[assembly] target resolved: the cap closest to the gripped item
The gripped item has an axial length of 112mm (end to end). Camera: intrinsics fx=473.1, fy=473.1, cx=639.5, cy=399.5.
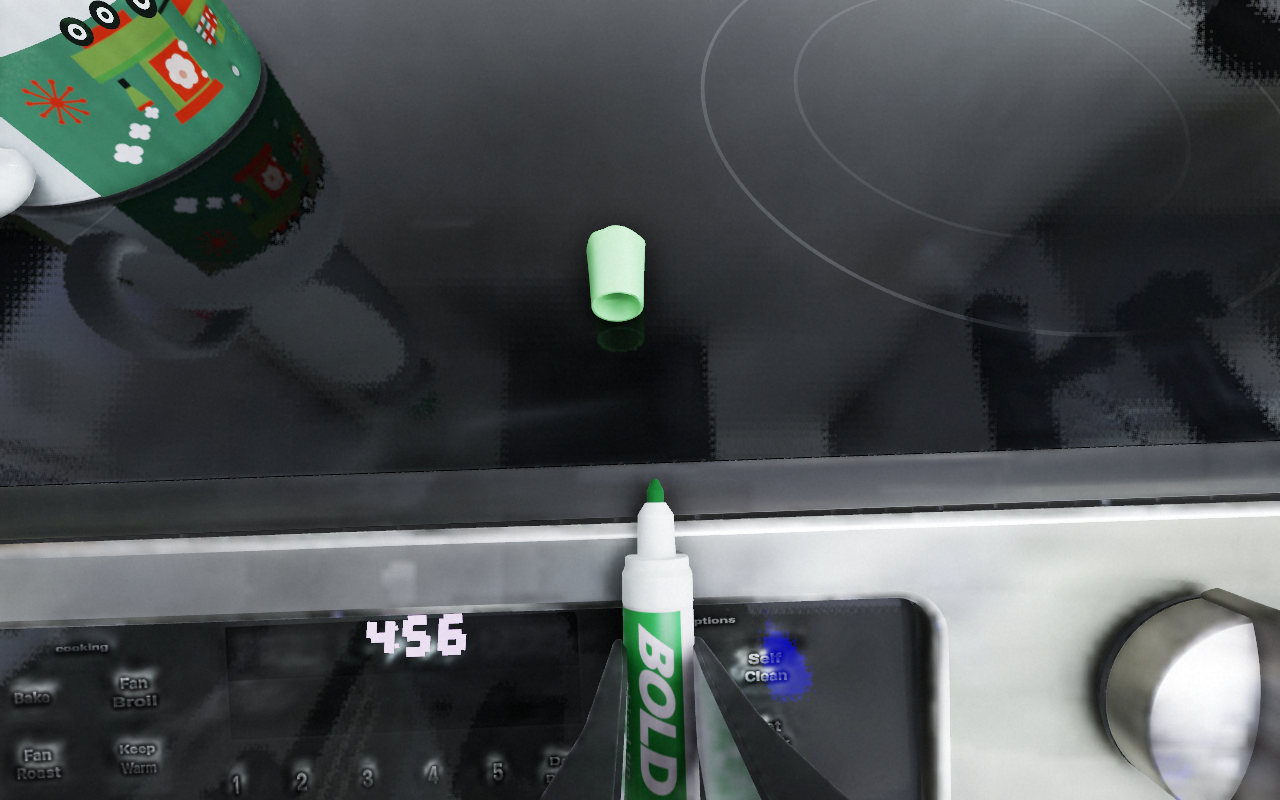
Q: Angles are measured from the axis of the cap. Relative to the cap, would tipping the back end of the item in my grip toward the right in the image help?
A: Yes
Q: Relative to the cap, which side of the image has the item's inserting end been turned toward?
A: Right
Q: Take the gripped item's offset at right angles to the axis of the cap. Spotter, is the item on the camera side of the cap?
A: No
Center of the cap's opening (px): (617, 307)
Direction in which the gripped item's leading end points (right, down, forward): [-0.02, -0.98, 0.20]
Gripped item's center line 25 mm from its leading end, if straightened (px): (661, 582)
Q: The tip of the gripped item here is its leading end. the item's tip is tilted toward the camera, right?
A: yes
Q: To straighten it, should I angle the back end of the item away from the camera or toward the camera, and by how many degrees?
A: Toward the camera, 12.5 degrees
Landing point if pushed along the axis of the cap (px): (644, 309)
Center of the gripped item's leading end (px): (654, 478)
